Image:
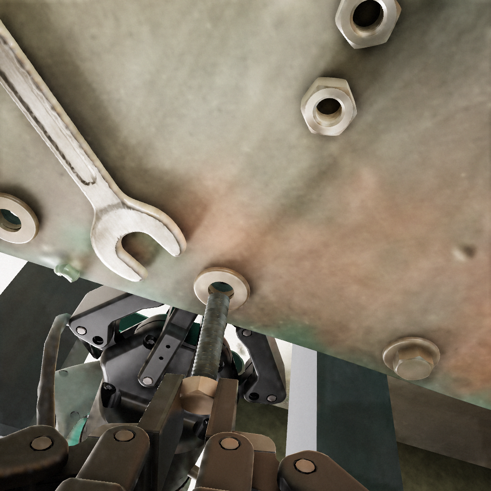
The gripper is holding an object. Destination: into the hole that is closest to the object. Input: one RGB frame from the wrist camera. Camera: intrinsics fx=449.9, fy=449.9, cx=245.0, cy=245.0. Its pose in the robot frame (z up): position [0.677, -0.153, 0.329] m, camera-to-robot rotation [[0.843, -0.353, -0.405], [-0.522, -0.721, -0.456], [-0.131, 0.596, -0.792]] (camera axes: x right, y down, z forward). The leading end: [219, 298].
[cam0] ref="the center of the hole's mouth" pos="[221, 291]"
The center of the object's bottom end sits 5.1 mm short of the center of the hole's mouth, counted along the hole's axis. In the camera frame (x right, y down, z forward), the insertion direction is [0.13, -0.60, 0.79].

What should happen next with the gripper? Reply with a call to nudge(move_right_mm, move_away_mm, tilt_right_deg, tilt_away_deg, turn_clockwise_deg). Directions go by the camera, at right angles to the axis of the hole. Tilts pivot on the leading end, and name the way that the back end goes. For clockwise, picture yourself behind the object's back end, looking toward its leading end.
nudge(0.0, 0.7, -3, -5, 0)
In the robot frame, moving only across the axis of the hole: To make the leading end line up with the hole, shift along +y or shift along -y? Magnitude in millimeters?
-y, 0.5 mm
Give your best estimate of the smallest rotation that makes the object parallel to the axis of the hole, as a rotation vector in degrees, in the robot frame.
[-6, 2, 0]
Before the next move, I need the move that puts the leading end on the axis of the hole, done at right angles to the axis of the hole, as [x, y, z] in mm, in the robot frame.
[-0.5, -0.5, 0.0]
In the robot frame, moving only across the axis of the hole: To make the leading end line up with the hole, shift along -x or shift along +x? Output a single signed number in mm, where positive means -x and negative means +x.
0.5
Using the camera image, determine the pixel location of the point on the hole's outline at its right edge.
[234, 294]
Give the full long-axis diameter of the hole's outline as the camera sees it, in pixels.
27 px
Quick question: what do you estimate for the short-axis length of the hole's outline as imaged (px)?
19 px
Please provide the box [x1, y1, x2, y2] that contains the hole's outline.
[208, 281, 234, 301]
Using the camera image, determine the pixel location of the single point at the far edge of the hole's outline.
[218, 300]
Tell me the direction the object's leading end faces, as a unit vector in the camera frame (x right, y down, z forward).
[0.10, -0.67, 0.73]
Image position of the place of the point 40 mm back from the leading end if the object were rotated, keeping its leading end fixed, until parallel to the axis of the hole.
[198, 380]
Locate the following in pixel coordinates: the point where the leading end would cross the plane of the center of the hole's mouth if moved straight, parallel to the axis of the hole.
[221, 290]
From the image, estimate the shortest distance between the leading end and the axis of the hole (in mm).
0.7 mm
